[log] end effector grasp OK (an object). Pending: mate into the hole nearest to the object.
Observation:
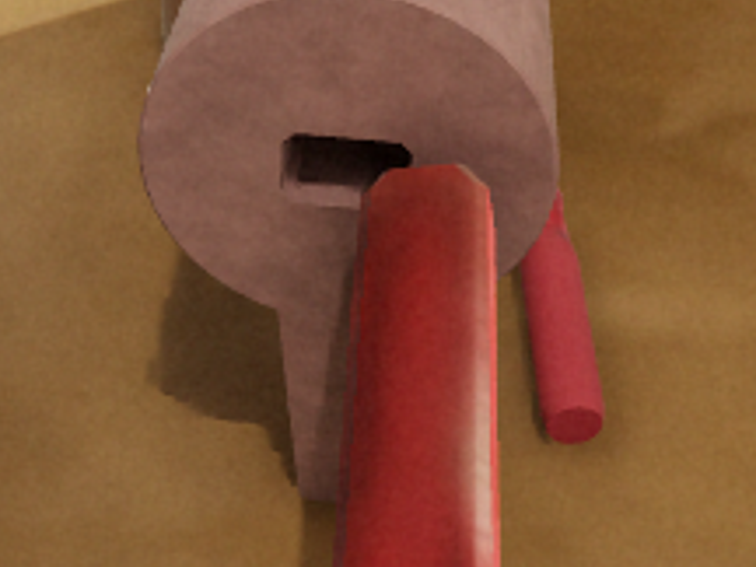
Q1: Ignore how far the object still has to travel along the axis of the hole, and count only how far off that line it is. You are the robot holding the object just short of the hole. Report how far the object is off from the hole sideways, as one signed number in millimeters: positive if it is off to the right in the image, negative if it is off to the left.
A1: +14.2 mm
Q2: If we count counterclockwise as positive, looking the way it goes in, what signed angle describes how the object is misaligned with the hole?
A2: 12°
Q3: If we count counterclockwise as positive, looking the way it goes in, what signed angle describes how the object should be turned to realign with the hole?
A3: -12°
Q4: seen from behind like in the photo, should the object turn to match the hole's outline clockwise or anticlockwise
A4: clockwise
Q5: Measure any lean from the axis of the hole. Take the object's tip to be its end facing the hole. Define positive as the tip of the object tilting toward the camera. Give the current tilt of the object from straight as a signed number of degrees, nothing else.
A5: 7
